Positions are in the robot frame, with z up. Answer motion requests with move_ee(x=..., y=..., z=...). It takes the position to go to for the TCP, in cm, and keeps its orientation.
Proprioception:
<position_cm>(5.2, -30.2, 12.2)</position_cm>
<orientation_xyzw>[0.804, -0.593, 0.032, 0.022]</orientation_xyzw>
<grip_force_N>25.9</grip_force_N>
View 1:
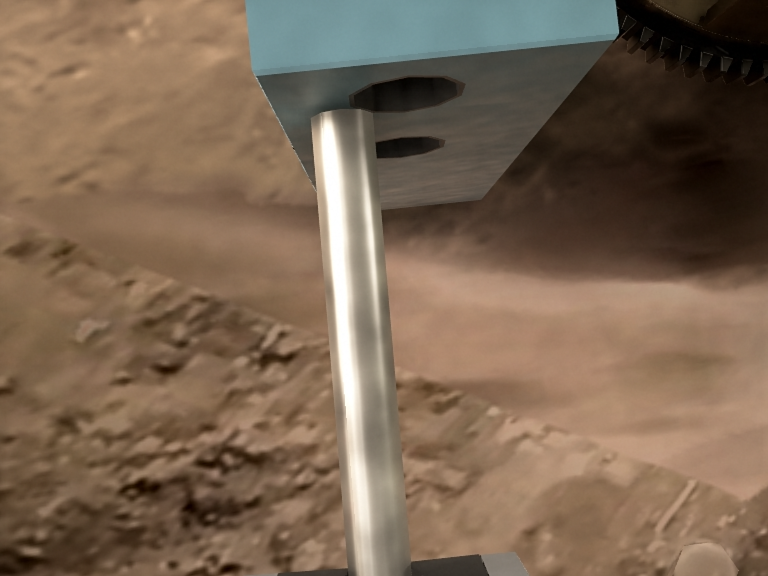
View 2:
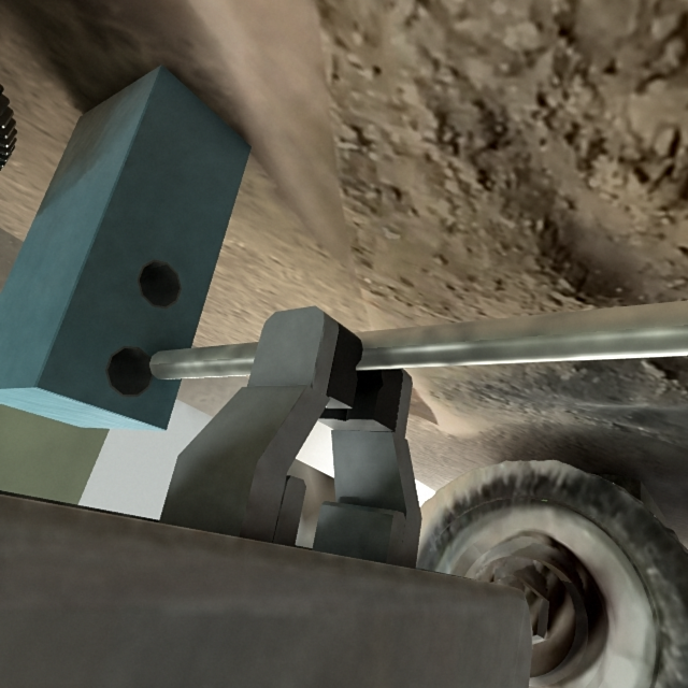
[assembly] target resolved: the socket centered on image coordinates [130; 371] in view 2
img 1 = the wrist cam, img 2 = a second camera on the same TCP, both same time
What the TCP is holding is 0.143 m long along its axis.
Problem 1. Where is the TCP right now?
(5.2, -30.2, 12.2)
